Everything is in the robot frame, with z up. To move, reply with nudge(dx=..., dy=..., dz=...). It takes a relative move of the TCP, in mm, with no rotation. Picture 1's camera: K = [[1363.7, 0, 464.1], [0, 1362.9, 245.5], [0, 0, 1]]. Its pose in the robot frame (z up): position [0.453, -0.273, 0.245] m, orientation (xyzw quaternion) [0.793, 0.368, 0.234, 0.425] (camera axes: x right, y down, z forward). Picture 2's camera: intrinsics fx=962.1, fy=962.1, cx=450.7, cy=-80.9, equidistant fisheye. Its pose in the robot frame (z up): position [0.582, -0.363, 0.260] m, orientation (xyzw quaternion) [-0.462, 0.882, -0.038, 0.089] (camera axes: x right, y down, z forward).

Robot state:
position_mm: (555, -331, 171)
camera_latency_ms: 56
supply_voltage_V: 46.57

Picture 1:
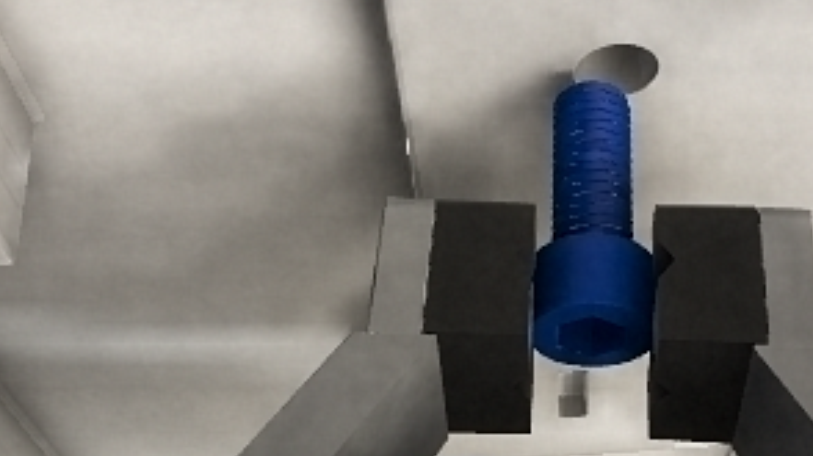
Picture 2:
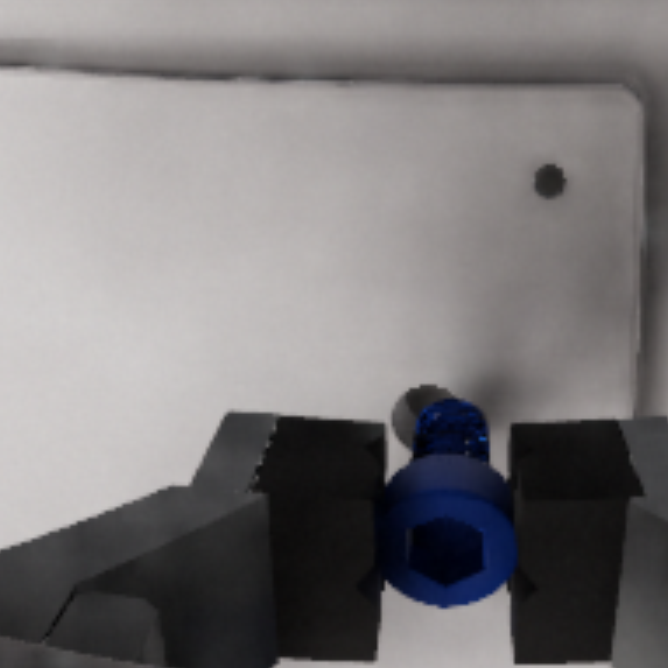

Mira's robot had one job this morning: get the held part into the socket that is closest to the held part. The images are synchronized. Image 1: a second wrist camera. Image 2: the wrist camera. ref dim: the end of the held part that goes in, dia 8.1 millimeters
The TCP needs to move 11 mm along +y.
nudge(dx=0, dy=11, dz=0)
